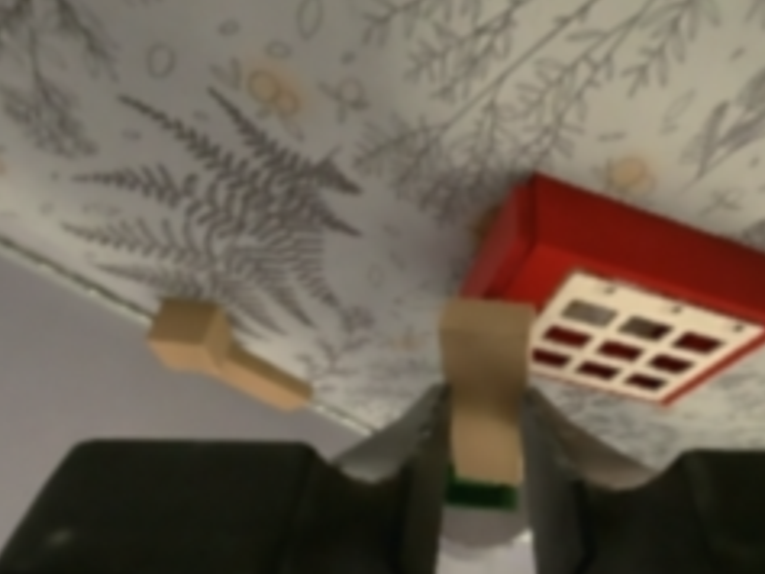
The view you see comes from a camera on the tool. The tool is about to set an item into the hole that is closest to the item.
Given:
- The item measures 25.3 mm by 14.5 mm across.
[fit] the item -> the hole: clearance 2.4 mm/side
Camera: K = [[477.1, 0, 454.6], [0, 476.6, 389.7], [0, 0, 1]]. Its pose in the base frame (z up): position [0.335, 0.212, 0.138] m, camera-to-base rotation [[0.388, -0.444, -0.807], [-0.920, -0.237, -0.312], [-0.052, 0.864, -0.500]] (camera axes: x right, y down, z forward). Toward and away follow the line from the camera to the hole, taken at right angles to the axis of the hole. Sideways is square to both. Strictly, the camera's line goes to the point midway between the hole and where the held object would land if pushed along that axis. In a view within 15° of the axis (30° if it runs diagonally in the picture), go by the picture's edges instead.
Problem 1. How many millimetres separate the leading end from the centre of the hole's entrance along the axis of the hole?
Hard to tell from this far: probably 31 to 54 mm. A closer look would help.
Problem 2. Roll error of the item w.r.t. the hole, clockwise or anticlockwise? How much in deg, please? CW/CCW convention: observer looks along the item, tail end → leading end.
10 degrees clockwise
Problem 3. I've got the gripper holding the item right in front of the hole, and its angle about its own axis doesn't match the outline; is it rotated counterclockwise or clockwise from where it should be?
It's rotated 10° clockwise from where it should be.
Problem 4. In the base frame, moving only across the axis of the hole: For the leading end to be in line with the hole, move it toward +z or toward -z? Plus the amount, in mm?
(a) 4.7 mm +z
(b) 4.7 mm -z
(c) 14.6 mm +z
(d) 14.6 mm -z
b
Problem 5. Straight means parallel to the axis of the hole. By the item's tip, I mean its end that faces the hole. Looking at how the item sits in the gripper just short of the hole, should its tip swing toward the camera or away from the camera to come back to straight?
Its tip should swing 9° away from the camera.
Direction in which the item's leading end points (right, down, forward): [0.07, 0.67, 0.74]
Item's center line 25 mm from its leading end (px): [489, 427]
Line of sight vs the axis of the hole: 20 degrees
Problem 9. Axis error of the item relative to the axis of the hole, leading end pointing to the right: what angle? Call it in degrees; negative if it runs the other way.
13
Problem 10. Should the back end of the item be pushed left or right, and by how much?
Right, 13°
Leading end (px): [490, 466]
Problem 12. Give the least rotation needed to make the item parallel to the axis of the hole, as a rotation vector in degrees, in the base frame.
[4, -12, -9]
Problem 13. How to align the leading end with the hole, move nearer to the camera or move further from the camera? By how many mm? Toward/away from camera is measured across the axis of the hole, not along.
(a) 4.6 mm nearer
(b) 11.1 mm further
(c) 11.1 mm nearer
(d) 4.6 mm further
d
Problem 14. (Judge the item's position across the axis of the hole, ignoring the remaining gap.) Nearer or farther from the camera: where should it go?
farther
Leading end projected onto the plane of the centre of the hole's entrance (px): [478, 495]
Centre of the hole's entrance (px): [479, 485]
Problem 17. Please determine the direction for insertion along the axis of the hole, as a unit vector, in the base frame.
[-0.95, -0.31, 0.00]
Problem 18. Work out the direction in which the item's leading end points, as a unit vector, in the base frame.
[-0.87, -0.45, 0.21]
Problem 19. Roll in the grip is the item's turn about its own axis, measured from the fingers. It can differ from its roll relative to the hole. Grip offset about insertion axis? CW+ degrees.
+10°
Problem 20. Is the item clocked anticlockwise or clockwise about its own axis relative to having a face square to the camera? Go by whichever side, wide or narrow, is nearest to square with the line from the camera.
Clockwise
